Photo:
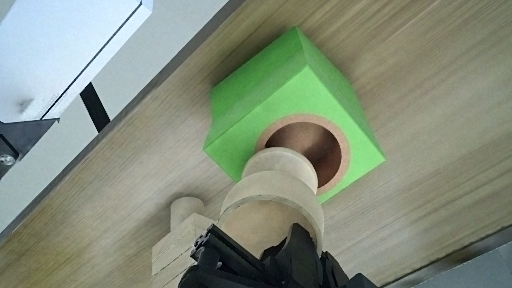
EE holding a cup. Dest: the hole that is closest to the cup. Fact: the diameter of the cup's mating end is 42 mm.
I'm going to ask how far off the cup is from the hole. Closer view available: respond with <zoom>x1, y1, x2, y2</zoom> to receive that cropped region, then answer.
<zoom>190, 88, 390, 288</zoom>
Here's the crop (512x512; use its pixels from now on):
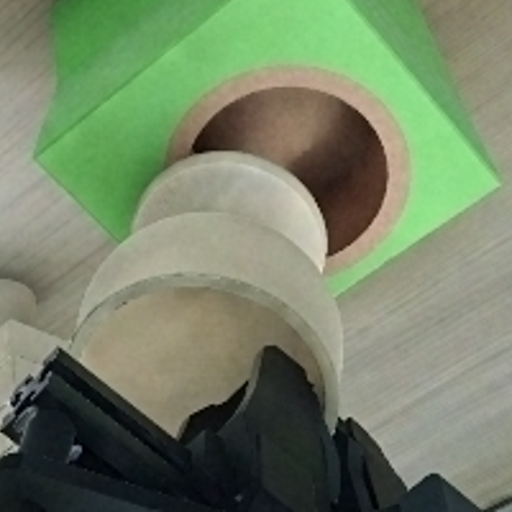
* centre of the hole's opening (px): [286, 179]
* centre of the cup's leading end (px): [228, 240]
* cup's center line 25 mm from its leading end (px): [217, 299]
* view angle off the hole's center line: 27.5°
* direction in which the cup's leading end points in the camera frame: [0.13, -0.38, 0.92]
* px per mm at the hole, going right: 4.7
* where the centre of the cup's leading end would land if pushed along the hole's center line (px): [227, 230]
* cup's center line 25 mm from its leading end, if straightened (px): [228, 305]

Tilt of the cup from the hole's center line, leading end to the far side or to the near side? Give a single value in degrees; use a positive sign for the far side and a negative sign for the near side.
3.4

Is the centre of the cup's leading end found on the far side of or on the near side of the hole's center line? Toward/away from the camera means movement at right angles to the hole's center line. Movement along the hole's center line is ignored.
far side

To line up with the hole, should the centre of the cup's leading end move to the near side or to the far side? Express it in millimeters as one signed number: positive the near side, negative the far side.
12

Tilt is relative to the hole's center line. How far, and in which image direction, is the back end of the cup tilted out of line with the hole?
4.8° to the left

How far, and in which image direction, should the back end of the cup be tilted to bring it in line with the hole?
4.8° to the right
